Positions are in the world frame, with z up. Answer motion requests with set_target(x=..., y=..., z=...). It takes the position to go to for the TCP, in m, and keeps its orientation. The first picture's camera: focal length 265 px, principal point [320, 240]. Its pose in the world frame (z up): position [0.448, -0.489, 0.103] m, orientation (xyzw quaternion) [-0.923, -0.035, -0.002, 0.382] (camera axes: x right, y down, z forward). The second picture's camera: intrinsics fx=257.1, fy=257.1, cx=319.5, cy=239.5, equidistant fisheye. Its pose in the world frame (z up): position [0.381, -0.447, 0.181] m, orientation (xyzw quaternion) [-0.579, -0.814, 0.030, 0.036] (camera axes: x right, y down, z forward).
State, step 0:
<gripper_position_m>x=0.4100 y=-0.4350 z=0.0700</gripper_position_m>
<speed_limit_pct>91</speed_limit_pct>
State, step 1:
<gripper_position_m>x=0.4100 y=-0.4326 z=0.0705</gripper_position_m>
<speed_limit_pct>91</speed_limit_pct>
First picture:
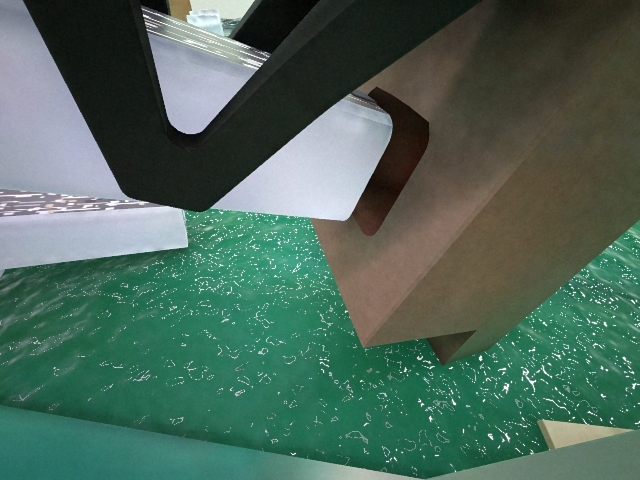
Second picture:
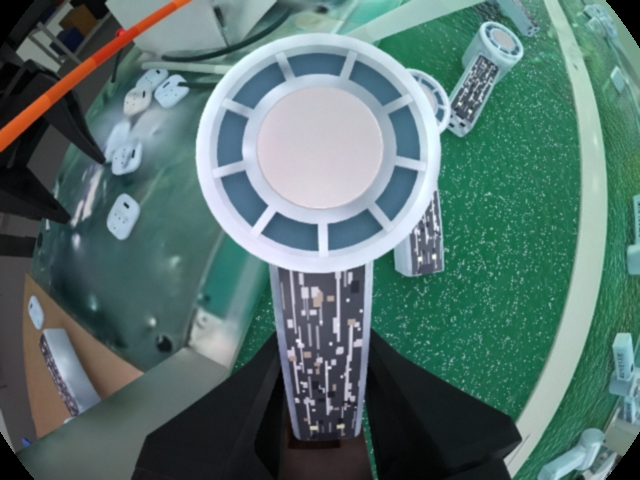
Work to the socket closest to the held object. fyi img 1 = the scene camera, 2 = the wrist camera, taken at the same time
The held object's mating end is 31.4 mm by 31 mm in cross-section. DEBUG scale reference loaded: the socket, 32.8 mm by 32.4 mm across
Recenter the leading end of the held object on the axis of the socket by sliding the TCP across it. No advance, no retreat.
set_target(x=0.4128, y=-0.4387, z=0.0721)

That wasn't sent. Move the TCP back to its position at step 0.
set_target(x=0.4100, y=-0.4350, z=0.0700)
